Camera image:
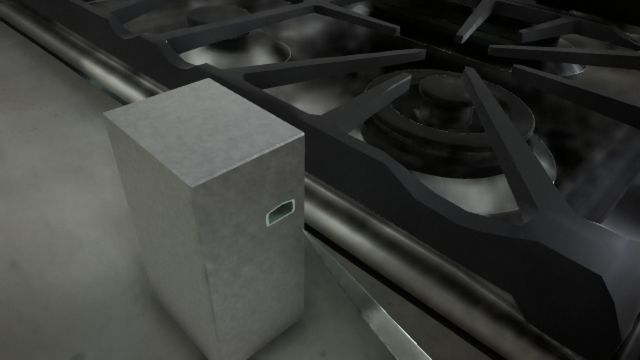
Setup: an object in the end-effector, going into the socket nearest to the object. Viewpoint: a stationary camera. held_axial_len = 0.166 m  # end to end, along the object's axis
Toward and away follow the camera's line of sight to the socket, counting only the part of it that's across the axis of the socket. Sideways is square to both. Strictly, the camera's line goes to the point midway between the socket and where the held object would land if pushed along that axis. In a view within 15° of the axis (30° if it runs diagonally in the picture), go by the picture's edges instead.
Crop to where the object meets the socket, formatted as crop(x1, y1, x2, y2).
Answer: crop(220, 160, 370, 310)
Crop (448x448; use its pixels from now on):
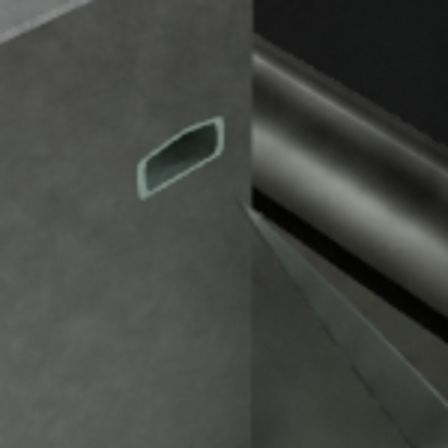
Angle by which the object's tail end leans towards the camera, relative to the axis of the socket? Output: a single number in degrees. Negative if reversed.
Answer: -16
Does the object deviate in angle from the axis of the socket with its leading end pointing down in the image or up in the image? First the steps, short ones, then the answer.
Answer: Leading end at (233, 196)
20 mm back along its center line: (376, 359)
If it were straight, that would be at (391, 314)
The difference has a component of 46.0 px down in the image
At about 11.66 px/mm, that's 46.0 / 11.66 = 3.9 mm
Its tail end leans asin(3.9 / 20) = 11° that way, so its leading end points up in the image
Final answer: up
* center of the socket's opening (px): (181, 154)
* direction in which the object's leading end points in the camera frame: [-0.65, -0.68, 0.34]
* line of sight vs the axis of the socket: 54°
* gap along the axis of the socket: 7.6 mm
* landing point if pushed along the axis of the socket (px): (180, 157)
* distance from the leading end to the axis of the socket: 0.3 mm
